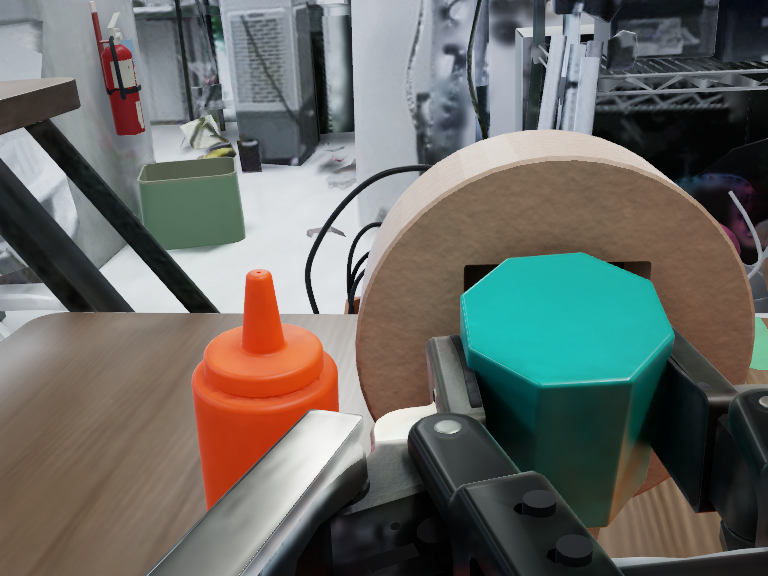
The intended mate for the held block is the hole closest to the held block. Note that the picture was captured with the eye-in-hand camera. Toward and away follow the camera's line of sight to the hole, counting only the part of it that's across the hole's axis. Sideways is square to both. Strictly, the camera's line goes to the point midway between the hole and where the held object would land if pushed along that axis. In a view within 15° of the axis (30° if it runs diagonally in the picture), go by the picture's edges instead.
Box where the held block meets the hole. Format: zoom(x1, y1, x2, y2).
zoom(280, 106, 750, 576)
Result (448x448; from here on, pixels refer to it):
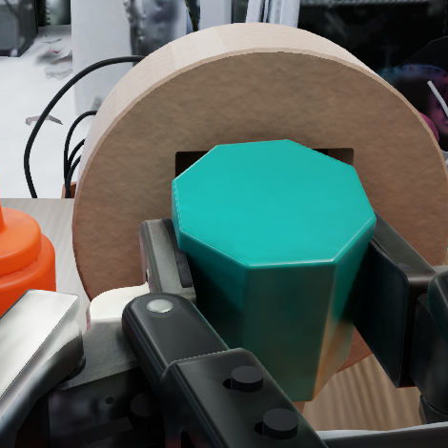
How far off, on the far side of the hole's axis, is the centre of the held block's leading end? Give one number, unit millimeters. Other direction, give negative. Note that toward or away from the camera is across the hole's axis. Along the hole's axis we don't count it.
-12.1
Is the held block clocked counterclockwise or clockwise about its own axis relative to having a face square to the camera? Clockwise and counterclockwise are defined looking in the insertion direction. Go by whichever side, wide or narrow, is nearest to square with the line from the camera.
clockwise
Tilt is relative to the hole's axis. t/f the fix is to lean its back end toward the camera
true
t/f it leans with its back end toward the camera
false
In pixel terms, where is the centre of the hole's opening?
(260, 234)
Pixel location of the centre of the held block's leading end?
(247, 212)
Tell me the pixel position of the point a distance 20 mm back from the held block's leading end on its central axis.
(266, 274)
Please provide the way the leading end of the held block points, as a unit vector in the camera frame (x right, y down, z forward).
[-0.05, -0.60, 0.80]
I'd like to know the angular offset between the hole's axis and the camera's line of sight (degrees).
27.2
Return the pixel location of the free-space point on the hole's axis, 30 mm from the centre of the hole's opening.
(284, 296)
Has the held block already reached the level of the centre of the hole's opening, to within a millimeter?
no
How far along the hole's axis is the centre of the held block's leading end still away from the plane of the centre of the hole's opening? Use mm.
10.7 mm
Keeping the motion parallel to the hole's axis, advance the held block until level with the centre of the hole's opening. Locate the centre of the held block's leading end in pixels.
(240, 194)
